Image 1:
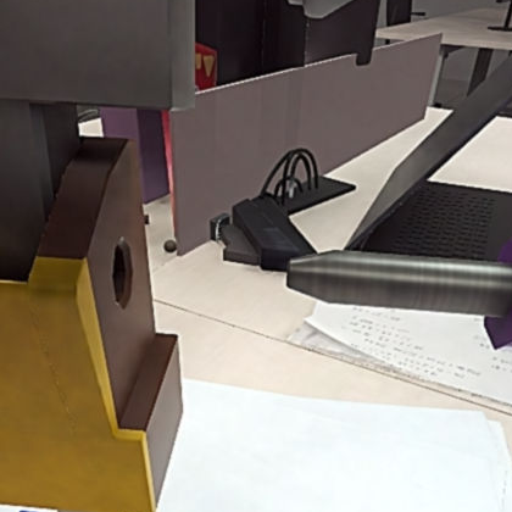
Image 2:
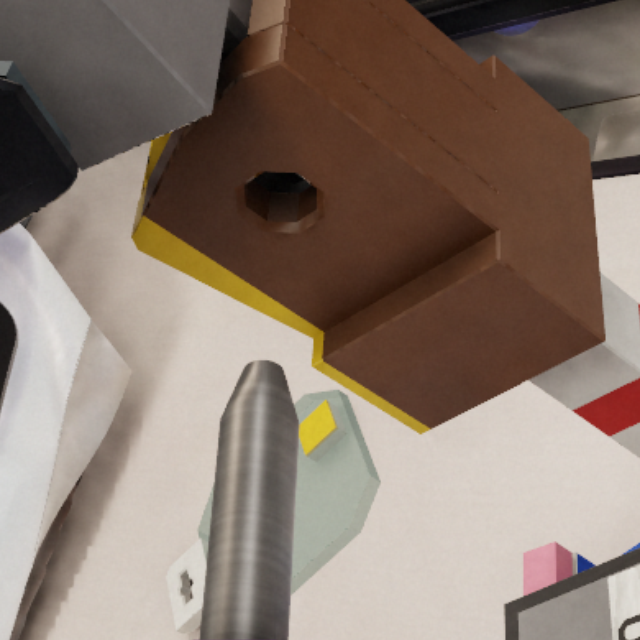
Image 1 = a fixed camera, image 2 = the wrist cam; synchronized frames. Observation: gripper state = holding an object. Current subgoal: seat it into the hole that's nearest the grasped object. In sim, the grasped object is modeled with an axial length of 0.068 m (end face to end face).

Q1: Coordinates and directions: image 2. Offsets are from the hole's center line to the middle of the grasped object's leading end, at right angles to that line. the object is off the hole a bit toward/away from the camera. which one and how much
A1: toward, 1.9 mm
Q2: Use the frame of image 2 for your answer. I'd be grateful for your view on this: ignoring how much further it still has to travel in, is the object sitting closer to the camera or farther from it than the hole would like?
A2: closer
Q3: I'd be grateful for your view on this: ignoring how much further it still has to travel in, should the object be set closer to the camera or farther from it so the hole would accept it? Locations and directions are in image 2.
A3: farther
